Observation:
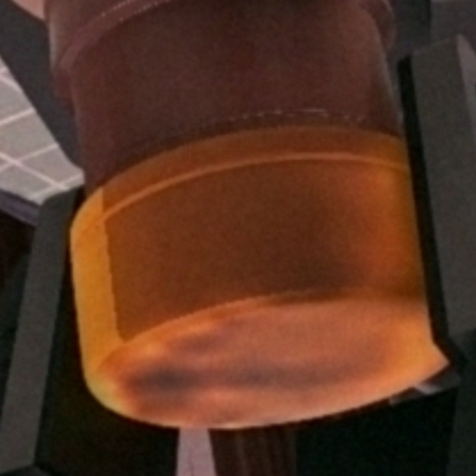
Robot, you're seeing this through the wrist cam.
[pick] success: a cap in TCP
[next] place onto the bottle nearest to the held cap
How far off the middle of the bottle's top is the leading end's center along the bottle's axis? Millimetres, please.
3.8 mm
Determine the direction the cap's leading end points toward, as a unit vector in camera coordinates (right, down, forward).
[-0.14, -0.86, 0.49]
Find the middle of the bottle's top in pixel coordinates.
[249, 188]
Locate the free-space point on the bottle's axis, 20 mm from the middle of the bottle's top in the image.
[284, 370]
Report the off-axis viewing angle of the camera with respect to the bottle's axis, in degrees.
67
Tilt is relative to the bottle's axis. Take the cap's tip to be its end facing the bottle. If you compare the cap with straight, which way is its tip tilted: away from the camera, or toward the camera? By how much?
Away from the camera, 4 degrees
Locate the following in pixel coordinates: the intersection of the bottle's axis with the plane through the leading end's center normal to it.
[255, 221]
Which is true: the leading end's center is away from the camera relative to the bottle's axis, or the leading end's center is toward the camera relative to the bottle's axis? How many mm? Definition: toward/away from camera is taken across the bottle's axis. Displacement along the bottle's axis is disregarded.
0.0 mm
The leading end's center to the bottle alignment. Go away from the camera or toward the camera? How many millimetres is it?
0.0 mm
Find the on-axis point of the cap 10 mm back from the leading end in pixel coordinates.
[274, 308]
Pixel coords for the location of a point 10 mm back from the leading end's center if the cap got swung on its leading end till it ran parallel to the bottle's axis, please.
[277, 310]
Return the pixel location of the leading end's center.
[260, 220]
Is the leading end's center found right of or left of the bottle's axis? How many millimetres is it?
0.5 mm right
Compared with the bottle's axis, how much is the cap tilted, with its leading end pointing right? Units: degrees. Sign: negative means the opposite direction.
2
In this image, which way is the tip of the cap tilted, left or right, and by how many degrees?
Right, 2 degrees
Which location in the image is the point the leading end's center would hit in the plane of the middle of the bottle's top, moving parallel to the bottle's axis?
[253, 187]
